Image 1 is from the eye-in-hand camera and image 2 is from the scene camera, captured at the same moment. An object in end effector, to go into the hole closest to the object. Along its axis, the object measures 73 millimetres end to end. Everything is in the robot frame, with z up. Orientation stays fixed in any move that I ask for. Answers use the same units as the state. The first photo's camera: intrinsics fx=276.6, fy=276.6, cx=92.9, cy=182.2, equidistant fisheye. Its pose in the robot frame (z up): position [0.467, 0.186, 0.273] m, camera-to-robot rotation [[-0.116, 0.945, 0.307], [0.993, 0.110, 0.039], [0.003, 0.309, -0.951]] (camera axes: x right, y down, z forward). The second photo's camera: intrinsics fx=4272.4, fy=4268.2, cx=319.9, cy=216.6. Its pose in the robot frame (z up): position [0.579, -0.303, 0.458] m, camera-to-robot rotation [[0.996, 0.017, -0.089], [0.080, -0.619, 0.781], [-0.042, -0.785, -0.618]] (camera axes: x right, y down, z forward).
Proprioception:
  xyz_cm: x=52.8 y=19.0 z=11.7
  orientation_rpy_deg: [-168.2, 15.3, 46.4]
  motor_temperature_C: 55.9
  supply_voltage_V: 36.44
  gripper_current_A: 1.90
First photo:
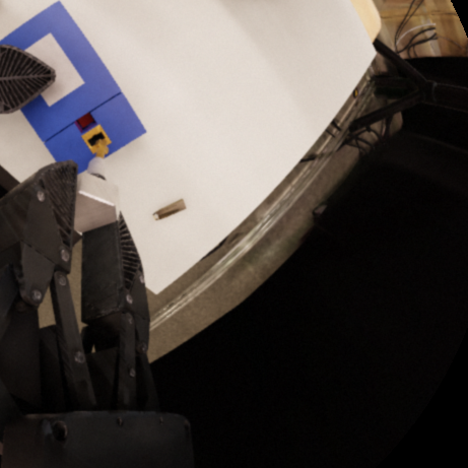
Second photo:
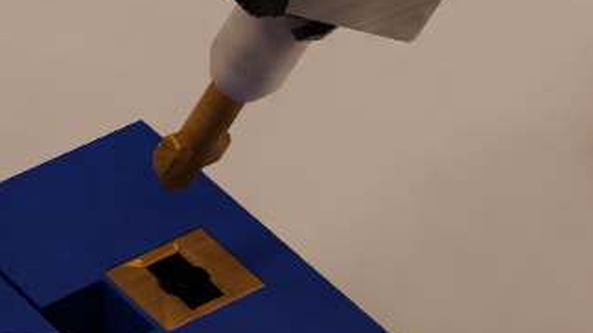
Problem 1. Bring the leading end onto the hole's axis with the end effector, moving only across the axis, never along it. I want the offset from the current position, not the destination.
x=0.2 y=-0.5 z=0.0

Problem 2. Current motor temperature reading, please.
55.9 C
